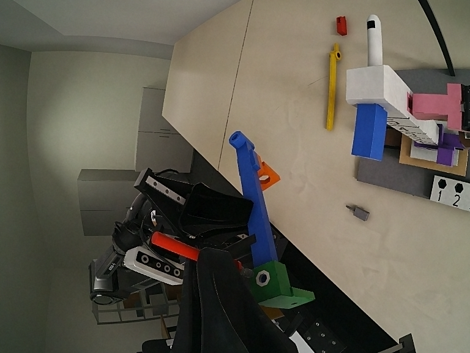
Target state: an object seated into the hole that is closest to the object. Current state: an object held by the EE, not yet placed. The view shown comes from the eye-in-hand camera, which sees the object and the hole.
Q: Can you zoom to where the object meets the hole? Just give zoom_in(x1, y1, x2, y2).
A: zoom_in(220, 250, 320, 350)
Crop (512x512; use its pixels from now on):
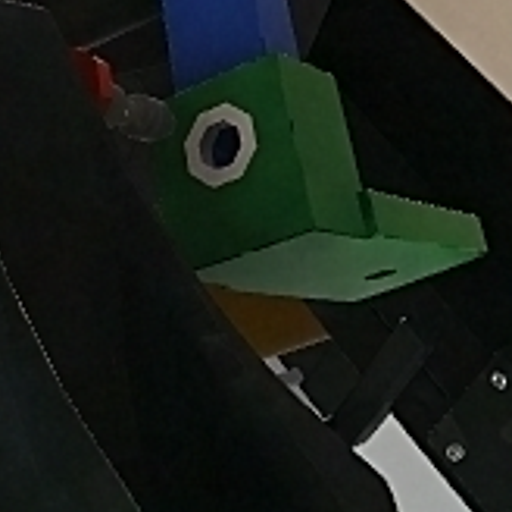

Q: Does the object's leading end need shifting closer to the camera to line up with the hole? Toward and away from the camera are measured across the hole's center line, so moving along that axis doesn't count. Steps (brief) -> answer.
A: Leading end at [167, 125], hole at [220, 145]
Gap along the axis ≈ 2.9 mm
Pushed straight in, it lands at [180, 129]
Its miss has a component of 42.8 px farther from the camera
Scale that way ≈ 5.83 px/mm
Offset = 42.8 / 5.83 = 7.3 mm
Answer: Yes
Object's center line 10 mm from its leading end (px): [121, 110]
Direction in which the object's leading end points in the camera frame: [0.65, 0.50, 0.57]
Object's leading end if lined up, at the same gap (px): [207, 141]
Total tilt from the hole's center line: 1°
